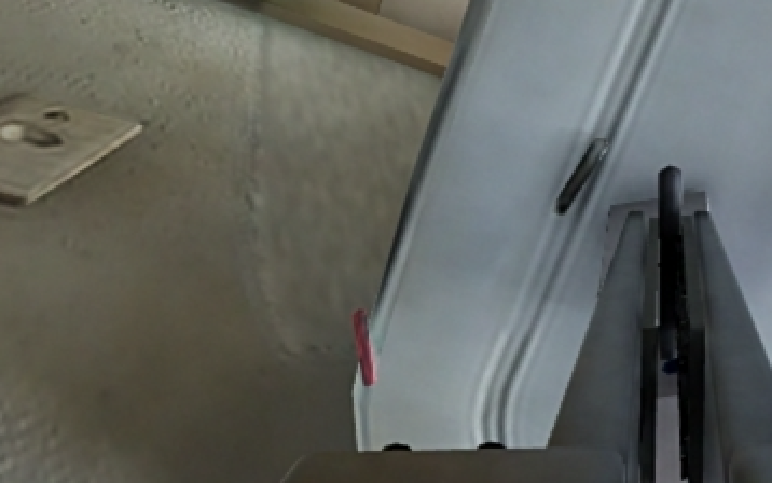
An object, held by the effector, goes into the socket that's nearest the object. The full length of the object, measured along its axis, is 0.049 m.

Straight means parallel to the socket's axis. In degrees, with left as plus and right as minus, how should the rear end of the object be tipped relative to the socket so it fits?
+8°

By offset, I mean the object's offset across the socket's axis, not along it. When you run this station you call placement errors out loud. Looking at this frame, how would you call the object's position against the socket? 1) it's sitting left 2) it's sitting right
1

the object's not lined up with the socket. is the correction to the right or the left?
to the right

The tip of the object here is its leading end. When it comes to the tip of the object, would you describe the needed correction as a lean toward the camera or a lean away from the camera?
Toward

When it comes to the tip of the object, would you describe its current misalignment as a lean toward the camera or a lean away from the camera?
Away
